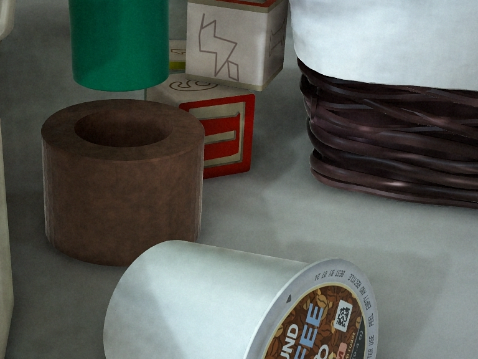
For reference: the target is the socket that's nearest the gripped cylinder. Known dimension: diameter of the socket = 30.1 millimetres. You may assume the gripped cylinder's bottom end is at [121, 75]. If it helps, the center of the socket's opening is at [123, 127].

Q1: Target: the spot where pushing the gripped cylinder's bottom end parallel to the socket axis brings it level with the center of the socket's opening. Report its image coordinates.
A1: [121, 127]
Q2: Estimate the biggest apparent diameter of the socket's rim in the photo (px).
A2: 99
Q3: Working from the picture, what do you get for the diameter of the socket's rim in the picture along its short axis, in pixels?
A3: 38
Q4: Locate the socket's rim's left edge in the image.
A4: [73, 126]
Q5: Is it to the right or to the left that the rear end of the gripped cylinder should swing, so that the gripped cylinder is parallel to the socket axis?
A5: right
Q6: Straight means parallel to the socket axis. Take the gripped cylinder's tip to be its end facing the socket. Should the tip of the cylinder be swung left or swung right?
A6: It should be swung left.
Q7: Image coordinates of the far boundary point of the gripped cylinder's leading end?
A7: [121, 60]
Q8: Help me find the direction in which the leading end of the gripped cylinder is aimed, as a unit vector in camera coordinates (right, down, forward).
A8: [-0.02, 0.90, 0.43]
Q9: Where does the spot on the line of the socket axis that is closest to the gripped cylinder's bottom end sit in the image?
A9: [123, 75]
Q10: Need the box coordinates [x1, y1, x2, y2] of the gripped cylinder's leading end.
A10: [72, 60, 169, 92]
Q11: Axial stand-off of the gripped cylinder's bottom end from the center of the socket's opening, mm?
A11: 16.5 mm
